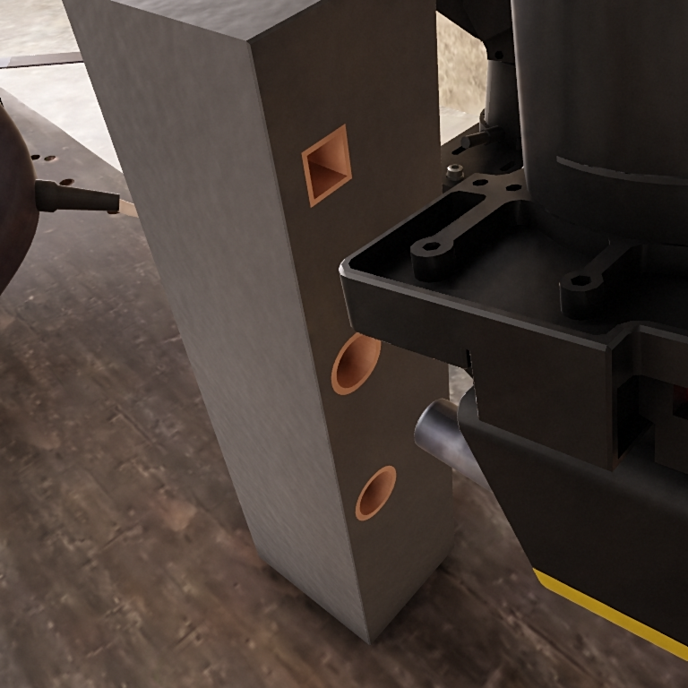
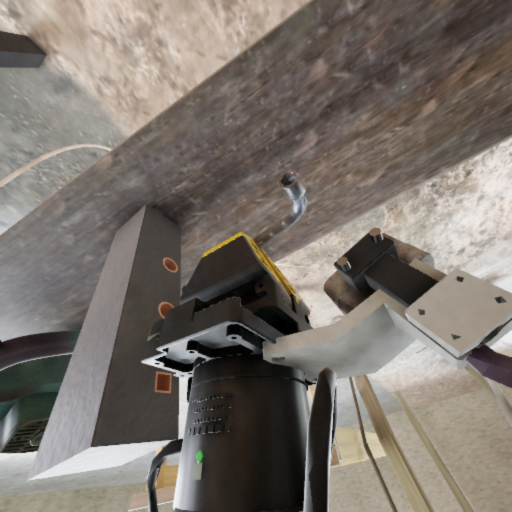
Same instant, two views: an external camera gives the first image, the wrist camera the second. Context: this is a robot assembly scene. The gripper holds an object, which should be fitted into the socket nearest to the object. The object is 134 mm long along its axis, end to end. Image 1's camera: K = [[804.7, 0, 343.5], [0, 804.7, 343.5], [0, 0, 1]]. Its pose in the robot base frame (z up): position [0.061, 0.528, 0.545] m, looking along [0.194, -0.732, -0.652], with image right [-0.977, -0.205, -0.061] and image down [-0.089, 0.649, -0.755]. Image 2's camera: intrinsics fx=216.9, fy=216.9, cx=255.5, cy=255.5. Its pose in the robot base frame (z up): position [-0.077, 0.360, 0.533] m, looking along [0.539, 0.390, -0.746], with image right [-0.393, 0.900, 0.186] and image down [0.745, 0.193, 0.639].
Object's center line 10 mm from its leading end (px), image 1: (461,439)
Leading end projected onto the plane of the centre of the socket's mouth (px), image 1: (356,379)
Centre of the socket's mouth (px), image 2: (167,311)
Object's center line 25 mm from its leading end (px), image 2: (207,278)
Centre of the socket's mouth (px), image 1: (356,361)
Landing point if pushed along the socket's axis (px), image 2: (168,305)
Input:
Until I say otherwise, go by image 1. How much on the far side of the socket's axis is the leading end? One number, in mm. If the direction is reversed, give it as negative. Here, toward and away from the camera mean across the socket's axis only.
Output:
+4.6
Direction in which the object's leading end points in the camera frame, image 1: [-0.75, -0.42, 0.52]
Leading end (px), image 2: (187,292)
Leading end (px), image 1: (429,421)
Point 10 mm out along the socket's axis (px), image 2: (175,306)
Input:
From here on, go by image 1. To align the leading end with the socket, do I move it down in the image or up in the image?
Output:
Up
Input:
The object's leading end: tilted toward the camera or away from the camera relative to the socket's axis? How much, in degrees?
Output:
1 deg toward
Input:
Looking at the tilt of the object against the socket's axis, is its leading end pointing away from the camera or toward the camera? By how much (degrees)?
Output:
1 deg toward
